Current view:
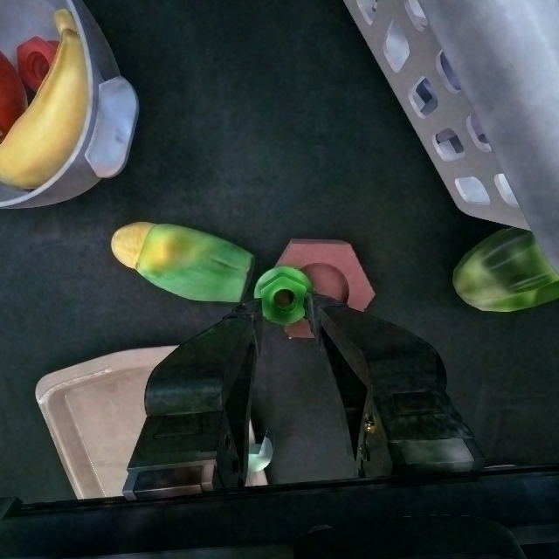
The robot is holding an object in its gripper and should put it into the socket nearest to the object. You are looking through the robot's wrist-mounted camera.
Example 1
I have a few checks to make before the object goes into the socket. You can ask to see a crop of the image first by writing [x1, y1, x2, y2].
[140, 200, 370, 430]
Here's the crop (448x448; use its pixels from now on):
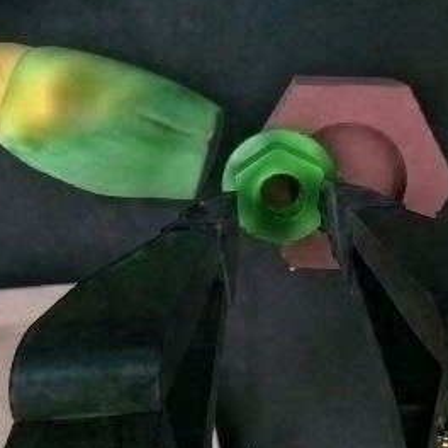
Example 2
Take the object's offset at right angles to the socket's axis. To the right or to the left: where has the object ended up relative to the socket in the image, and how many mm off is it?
To the left, 19.4 mm
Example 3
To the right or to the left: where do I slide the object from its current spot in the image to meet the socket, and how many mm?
To the right, 19.4 mm
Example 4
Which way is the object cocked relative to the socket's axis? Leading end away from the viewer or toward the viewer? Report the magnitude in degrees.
2° away
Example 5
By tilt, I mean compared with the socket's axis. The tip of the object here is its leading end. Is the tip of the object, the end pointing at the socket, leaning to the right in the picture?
No
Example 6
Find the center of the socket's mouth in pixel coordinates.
[347, 181]
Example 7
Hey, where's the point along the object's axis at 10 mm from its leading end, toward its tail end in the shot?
[280, 194]
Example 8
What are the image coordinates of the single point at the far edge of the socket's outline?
[352, 237]
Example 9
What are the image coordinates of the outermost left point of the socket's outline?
[288, 187]
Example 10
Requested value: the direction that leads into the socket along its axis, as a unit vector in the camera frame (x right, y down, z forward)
[0.04, -0.21, 0.98]
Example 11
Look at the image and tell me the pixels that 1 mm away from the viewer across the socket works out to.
3.4
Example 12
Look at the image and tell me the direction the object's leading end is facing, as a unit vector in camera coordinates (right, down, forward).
[-0.01, -0.17, 0.98]
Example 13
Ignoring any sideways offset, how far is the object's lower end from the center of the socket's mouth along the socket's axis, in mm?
1.1 mm
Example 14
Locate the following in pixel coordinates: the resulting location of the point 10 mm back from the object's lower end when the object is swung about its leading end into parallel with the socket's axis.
[278, 195]
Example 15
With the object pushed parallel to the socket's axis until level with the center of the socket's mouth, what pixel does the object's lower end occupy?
[279, 185]
